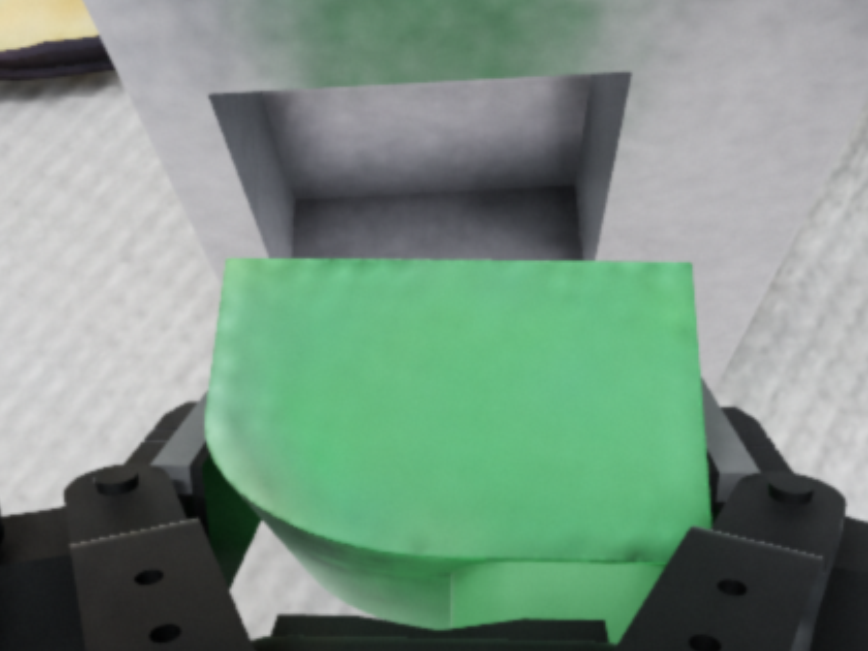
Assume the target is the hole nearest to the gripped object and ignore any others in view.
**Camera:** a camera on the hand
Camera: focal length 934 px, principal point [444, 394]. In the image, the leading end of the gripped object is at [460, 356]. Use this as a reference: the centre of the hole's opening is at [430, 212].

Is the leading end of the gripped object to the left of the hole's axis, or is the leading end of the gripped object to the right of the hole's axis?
right
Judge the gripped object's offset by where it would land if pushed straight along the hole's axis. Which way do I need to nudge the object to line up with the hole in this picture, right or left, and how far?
Left, 4.3 mm
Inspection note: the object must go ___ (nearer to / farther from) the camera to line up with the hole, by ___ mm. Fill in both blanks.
Farther from, 1.0 mm
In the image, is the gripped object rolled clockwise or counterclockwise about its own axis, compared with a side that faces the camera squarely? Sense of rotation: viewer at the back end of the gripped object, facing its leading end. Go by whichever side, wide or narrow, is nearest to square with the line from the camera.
counterclockwise
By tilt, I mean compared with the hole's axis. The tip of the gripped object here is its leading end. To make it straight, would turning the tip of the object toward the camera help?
No
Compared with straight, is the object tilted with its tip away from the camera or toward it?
It's tilted with its tip toward the camera.
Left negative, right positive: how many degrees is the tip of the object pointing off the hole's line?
4°
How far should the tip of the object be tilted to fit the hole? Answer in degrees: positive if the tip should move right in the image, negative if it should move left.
-4°
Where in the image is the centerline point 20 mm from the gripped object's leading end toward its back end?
[457, 472]
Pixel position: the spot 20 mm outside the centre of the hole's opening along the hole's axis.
[433, 309]
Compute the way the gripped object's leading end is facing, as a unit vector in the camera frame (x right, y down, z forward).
[0.03, -0.93, 0.37]
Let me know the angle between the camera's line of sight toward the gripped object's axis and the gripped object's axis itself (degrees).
66
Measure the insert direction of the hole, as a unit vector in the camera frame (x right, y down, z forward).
[-0.03, -0.91, 0.42]
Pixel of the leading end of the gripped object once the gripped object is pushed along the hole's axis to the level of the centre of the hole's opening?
[454, 208]
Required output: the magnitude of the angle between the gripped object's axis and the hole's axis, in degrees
5
